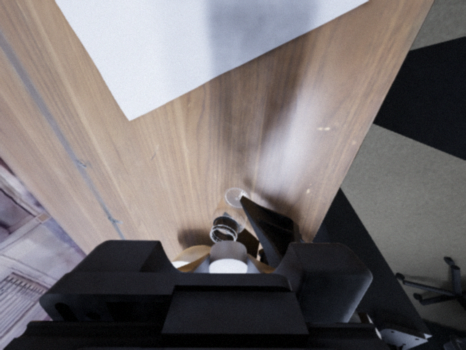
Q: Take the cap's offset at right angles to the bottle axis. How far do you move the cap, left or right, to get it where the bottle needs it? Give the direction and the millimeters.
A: 11 mm left
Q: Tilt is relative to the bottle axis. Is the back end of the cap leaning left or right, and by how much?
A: Right, 15°
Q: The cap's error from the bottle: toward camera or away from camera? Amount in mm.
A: Toward camera, 15 mm.
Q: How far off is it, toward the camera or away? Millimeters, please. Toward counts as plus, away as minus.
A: +15 mm
